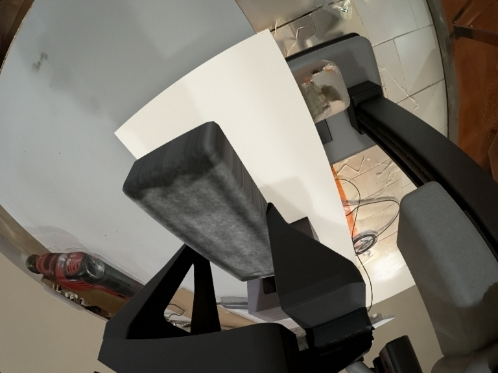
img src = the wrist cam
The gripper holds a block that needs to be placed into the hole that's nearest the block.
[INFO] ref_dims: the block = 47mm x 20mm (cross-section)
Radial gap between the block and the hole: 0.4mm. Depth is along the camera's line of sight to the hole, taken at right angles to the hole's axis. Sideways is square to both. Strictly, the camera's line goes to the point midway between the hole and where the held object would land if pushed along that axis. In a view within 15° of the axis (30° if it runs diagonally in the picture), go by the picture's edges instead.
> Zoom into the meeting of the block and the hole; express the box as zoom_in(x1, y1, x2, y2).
zoom_in(60, 60, 350, 350)
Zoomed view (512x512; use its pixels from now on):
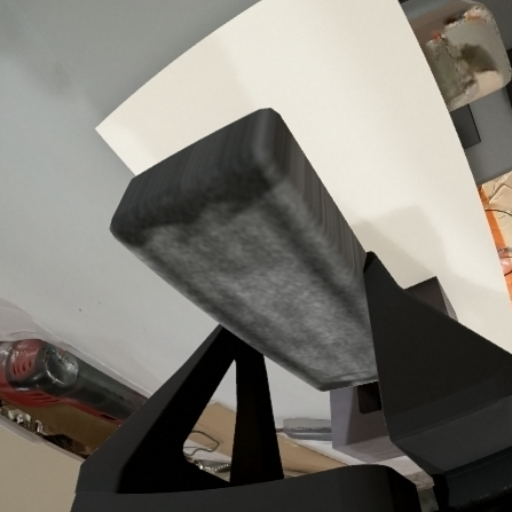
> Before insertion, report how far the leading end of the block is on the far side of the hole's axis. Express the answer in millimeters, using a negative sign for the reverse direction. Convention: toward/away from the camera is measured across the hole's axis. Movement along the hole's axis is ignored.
-1
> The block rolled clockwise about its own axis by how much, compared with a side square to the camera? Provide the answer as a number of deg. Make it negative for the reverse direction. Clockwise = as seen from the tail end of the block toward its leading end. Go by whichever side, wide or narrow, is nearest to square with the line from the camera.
36
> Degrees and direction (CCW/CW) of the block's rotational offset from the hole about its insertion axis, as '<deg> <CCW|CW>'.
3 CW
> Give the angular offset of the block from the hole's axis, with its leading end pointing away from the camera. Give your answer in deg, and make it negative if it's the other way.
8
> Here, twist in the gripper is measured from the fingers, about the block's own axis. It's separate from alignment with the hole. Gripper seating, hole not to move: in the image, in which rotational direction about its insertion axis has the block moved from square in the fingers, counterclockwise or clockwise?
Clockwise
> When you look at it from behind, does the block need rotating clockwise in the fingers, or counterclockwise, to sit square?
counterclockwise
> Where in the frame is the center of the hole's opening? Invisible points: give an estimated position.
(400, 385)
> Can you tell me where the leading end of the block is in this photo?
(367, 363)
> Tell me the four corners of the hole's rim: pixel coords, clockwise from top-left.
(356, 380), (440, 352), (449, 388), (359, 415)
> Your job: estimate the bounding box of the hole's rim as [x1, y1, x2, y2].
[356, 352, 449, 415]
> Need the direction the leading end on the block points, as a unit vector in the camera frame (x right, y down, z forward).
[0.41, 0.62, 0.66]
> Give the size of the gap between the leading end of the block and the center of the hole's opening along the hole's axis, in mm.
35 mm
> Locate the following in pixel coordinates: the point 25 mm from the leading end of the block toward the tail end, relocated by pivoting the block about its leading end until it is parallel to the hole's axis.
(339, 337)
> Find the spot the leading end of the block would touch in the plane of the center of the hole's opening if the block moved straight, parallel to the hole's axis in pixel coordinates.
(396, 390)
